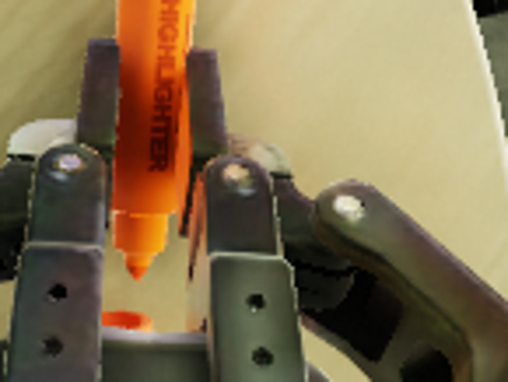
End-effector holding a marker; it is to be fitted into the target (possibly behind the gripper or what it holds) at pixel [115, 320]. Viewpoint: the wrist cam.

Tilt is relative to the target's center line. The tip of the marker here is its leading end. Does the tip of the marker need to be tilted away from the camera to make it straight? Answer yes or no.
no

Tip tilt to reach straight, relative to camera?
5° toward the camera.

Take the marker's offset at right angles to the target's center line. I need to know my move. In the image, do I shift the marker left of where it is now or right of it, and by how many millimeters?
Left of it, 4.7 mm

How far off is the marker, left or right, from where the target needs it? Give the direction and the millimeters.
4.7 mm right

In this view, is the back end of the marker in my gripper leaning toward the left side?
No

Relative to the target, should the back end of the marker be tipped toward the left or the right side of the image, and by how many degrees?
Toward the left side, 5 degrees
